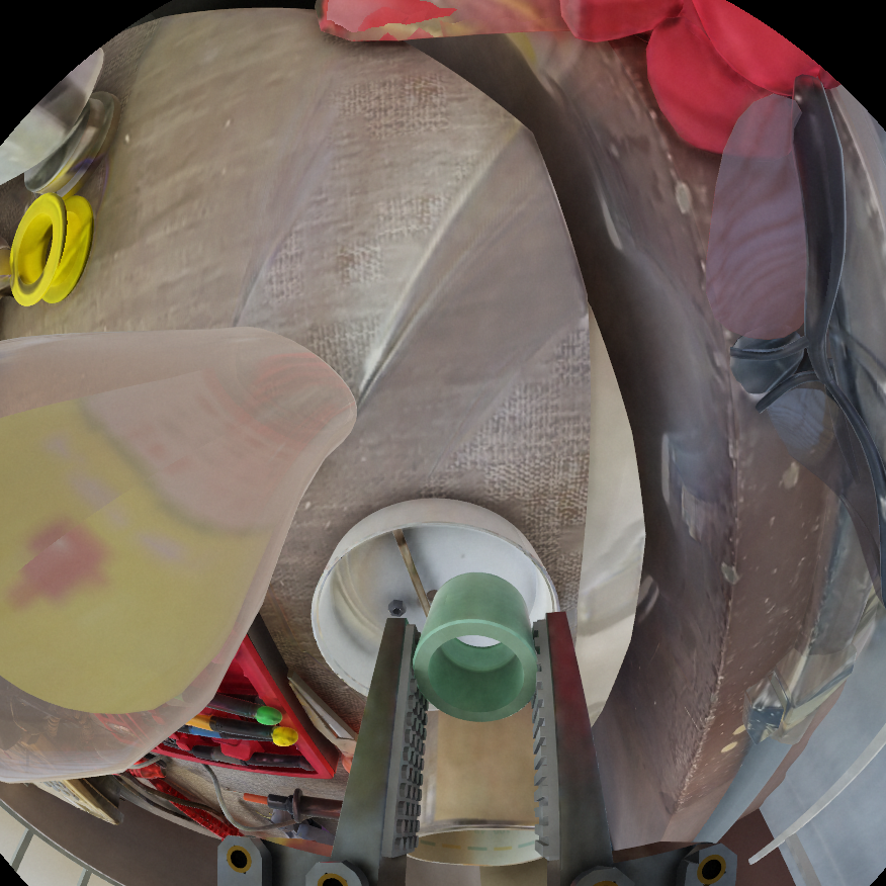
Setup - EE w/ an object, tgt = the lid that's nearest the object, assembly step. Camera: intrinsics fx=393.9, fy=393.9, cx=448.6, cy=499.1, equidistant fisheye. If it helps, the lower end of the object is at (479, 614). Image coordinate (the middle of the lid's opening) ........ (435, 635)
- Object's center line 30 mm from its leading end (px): (476, 670)
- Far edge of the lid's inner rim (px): (443, 708)
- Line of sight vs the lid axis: 42°
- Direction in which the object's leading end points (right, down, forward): [0.10, -0.15, 0.98]
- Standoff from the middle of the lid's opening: 19.8 mm
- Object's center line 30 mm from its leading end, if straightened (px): (491, 693)
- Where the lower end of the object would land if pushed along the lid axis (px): (474, 577)
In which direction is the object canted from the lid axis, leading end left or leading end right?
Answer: Right
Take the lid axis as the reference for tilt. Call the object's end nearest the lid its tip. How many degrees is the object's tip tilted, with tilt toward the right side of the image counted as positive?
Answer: 7°
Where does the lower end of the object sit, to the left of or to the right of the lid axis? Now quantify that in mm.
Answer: Right, 15.0 mm
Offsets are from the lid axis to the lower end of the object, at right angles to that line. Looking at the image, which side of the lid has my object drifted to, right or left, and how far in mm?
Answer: Right, 15.0 mm
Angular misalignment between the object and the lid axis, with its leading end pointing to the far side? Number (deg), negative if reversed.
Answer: +14
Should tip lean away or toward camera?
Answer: toward
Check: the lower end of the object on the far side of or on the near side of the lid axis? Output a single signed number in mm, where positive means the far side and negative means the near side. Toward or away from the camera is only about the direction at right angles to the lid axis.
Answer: -25.0
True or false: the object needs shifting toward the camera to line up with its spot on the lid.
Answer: False
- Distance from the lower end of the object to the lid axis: 29.2 mm
